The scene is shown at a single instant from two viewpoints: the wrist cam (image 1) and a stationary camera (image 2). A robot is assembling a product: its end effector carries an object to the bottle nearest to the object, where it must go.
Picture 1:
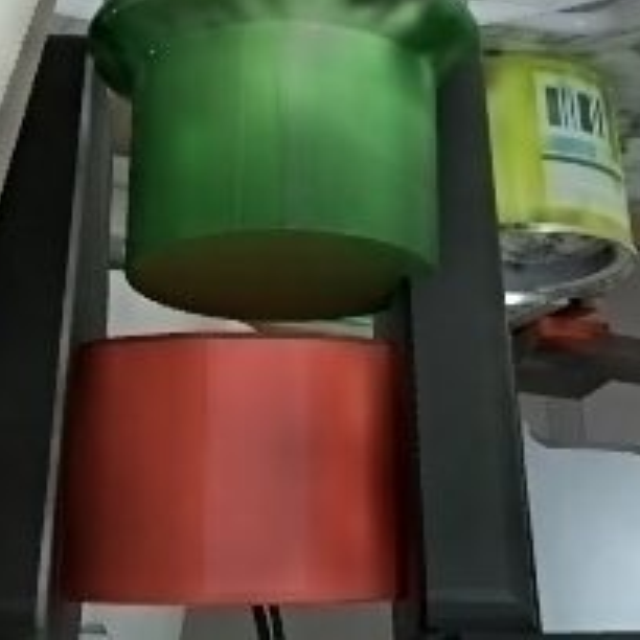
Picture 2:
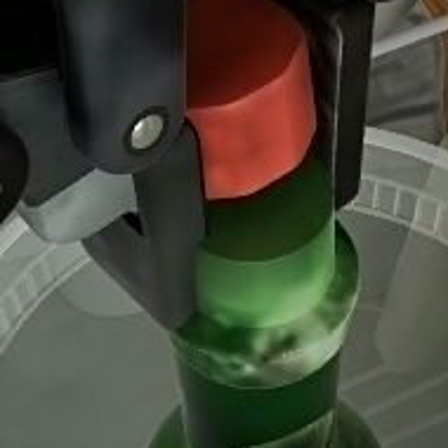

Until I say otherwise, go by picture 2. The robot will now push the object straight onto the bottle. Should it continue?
Not yet. Swing the object's back end 5.2° to the right and 5.9° toward the viewer, pivoting on its leading end. Move the object 3 mm to the right and 8 mm toward the viewer. Then guide it straight on.
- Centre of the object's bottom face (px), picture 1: (240,351)
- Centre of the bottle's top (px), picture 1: (282,281)
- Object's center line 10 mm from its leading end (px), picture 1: (237,518)
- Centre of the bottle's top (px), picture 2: (250,195)
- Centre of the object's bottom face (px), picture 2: (221,135)
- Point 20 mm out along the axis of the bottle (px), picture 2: (246,77)
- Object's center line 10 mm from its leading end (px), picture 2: (209,72)
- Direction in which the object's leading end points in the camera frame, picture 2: [0.16, 0.68, 0.72]
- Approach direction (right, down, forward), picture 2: [0.07, 0.61, 0.79]
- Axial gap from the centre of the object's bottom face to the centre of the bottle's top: 2 mm
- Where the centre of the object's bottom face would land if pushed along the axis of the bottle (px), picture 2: (221,147)
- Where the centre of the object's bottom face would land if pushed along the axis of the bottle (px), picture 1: (241,317)
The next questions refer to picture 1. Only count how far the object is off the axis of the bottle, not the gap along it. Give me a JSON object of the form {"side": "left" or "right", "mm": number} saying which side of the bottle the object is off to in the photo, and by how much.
{"side": "left", "mm": 3}
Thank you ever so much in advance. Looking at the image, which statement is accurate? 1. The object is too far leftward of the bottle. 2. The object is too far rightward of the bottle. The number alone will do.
1
